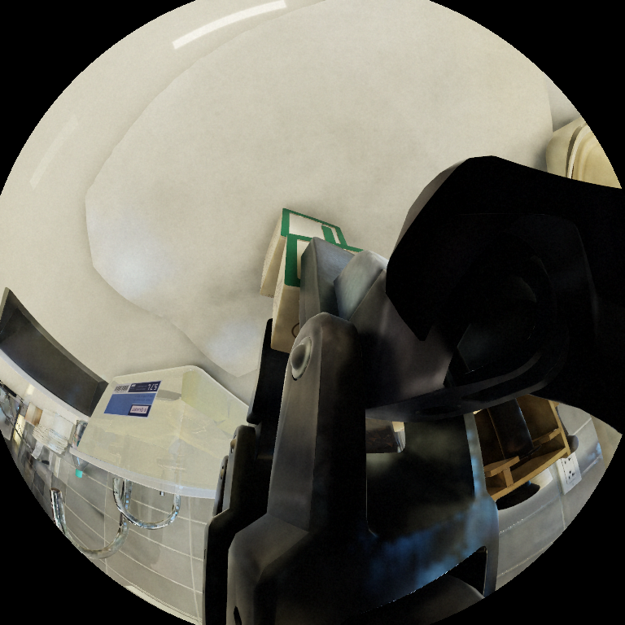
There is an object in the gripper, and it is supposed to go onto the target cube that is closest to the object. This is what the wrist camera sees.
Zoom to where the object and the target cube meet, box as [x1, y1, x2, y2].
[200, 120, 410, 330]
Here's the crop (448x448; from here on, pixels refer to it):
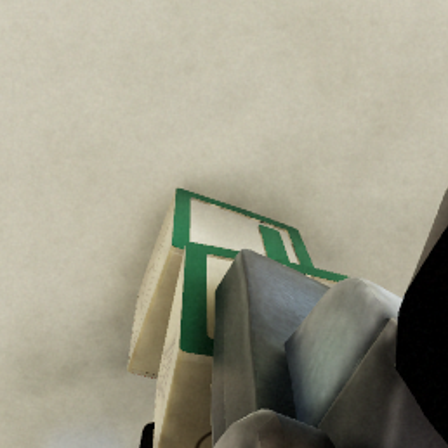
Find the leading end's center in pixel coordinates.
(250, 329)
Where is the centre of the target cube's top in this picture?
(221, 334)
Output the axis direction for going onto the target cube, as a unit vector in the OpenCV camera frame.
[-0.09, -0.72, 0.69]
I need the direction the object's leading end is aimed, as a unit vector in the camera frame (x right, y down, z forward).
[-0.06, -0.70, 0.72]
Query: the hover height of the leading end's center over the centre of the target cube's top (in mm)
2.8 mm
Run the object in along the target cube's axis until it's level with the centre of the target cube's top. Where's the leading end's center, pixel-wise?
(249, 320)
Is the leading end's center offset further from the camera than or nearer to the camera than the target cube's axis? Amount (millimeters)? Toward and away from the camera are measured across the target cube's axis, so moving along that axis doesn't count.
nearer, 2.6 mm
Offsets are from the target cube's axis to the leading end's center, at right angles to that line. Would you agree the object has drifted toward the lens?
Yes
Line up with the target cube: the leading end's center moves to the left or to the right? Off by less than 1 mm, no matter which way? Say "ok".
left
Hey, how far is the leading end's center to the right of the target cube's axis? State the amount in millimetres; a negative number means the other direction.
5.5
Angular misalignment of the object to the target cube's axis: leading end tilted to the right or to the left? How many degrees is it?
right, 1°
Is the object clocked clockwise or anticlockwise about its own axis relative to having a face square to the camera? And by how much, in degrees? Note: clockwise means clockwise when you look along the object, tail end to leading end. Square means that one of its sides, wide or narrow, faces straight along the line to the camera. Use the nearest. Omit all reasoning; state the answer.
clockwise, 22°
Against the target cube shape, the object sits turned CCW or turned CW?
CCW
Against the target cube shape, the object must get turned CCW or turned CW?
CW
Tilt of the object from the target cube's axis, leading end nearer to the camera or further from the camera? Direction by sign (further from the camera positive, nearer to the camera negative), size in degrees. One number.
2
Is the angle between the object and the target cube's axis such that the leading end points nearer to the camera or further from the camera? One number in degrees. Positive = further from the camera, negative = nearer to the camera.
2
